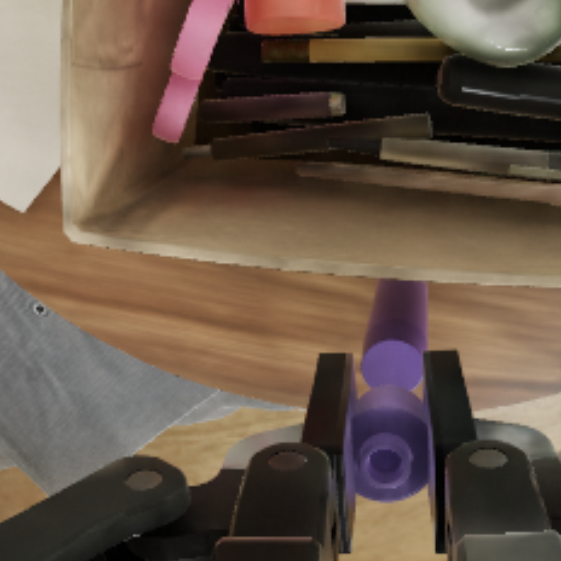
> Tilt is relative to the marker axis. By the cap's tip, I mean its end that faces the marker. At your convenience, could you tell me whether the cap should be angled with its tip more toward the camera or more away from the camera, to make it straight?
Toward
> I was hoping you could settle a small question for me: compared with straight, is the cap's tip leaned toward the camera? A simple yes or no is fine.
No
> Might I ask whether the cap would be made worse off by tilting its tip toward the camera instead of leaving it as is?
No
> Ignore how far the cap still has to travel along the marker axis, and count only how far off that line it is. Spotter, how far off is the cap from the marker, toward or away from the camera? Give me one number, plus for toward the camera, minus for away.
+2 mm
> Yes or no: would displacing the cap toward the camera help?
No
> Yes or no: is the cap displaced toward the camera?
Yes
